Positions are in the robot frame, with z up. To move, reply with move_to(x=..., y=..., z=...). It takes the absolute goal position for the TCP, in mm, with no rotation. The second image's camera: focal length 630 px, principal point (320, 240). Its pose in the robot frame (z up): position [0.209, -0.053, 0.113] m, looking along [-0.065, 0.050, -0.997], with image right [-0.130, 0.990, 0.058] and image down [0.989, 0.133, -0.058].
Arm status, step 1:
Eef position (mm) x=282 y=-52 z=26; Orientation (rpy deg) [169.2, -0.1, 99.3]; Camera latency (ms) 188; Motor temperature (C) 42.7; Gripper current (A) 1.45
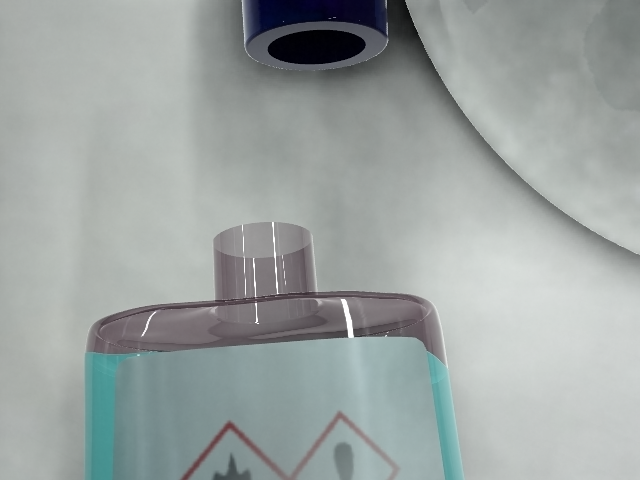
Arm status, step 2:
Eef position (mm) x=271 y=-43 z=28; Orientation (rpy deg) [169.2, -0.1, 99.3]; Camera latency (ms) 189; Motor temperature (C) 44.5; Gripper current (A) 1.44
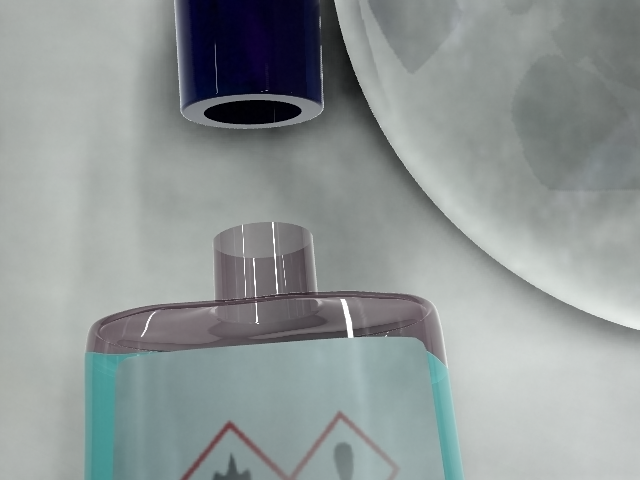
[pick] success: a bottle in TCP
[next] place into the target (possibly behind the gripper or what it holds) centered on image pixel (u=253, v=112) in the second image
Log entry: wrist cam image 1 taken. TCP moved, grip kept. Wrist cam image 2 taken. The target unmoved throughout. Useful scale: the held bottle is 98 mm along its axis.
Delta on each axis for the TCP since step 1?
x=-11 y=9 z=2
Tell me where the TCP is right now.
x=271 y=-43 z=28
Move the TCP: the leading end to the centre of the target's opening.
move_to(x=251, y=-47, z=25)
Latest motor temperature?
44.5 C
